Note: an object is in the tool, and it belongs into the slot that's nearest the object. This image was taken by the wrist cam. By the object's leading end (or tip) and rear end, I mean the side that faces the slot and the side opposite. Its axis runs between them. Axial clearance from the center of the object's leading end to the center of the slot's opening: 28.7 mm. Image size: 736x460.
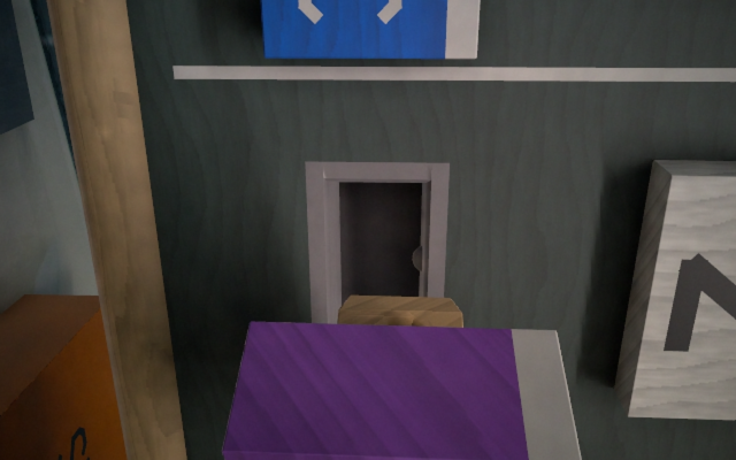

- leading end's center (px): (398, 367)
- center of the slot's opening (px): (376, 277)
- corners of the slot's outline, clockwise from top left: (325, 180), (429, 182), (422, 364), (330, 361)
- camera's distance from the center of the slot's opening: 14.1 cm
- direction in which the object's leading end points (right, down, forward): [0.05, -0.69, 0.72]
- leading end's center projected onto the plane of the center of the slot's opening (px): (399, 288)
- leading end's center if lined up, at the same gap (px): (370, 353)

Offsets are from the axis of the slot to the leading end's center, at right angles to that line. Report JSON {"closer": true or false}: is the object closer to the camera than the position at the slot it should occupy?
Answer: {"closer": false}

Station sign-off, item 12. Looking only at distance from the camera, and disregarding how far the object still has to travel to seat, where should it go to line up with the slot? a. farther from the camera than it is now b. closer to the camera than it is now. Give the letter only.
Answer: b

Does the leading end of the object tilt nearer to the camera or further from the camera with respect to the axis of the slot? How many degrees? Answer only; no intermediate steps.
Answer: 21 deg nearer

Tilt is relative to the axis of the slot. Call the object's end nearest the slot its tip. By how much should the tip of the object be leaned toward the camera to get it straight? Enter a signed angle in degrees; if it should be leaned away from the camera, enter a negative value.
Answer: -21°
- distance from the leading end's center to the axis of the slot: 5.3 mm
